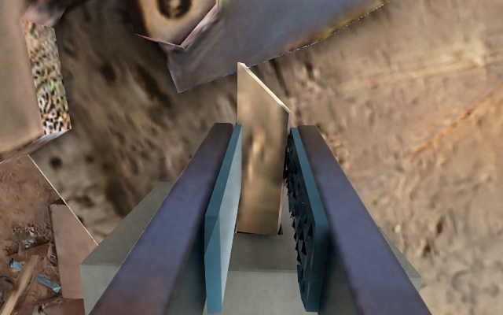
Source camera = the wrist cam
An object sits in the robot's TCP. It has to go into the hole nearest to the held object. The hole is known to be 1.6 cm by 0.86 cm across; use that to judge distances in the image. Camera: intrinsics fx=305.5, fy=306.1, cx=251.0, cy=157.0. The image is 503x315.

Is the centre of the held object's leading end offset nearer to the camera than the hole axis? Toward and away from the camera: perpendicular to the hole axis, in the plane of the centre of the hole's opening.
Yes
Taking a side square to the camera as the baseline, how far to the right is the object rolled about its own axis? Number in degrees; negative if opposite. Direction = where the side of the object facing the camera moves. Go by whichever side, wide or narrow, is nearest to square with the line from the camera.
-11
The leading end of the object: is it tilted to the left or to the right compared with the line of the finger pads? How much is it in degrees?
1 degree left
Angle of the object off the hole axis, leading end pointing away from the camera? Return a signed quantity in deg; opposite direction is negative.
0
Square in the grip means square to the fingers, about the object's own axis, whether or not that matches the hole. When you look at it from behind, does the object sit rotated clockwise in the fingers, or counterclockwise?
clockwise
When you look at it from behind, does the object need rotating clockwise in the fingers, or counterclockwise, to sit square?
counterclockwise
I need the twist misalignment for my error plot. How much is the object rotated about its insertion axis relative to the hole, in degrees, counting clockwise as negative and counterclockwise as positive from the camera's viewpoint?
-13°
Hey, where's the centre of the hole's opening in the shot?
(259, 228)
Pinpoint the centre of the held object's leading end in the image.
(258, 229)
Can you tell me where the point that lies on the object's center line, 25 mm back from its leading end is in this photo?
(261, 157)
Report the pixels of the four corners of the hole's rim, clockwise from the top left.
(236, 221), (281, 223), (283, 234), (235, 233)
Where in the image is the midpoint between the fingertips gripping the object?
(263, 153)
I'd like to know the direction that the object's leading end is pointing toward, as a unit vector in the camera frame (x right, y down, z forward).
[-0.04, 0.97, 0.24]
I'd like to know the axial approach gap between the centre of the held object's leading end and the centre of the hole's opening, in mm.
1.3
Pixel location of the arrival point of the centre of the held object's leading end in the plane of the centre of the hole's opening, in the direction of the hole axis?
(258, 232)
